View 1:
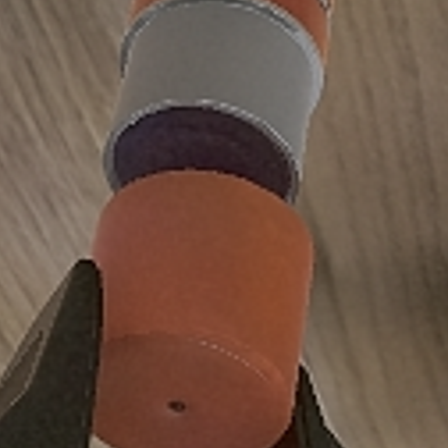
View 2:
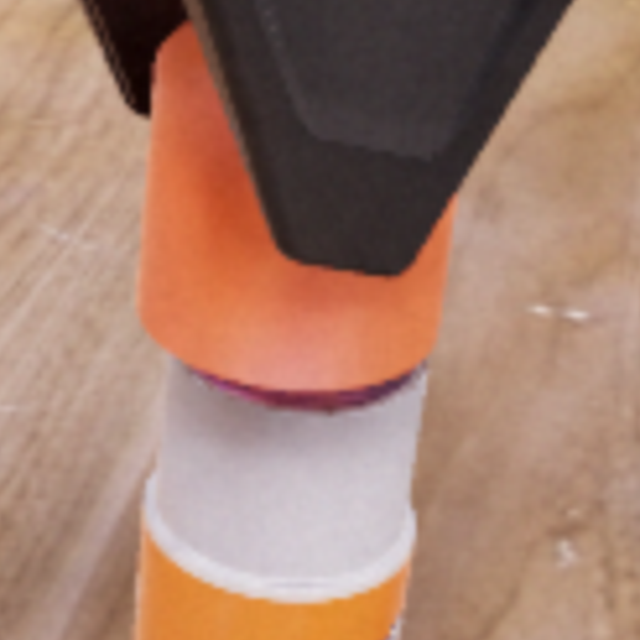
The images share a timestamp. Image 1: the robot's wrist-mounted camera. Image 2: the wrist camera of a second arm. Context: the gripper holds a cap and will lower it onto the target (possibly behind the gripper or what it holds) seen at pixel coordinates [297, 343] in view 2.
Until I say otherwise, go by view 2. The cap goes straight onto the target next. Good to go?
No. Move the cap 1 mm to the right and 6 mm further from the camera. Then guide it straight on.
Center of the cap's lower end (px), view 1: [204, 246]
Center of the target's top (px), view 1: [200, 174]
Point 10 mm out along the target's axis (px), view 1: [189, 233]
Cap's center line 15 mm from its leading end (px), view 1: [188, 340]
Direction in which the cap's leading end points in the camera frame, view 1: [0.09, -0.73, 0.68]
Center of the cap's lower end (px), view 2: [285, 311]
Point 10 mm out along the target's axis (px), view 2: [308, 249]
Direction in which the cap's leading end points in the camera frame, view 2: [-0.03, 0.87, 0.49]
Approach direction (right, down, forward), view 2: [-0.03, 0.88, 0.47]
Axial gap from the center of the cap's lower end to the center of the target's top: 7 mm
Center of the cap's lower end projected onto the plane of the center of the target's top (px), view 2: [278, 373]
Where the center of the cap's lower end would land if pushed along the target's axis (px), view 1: [211, 208]
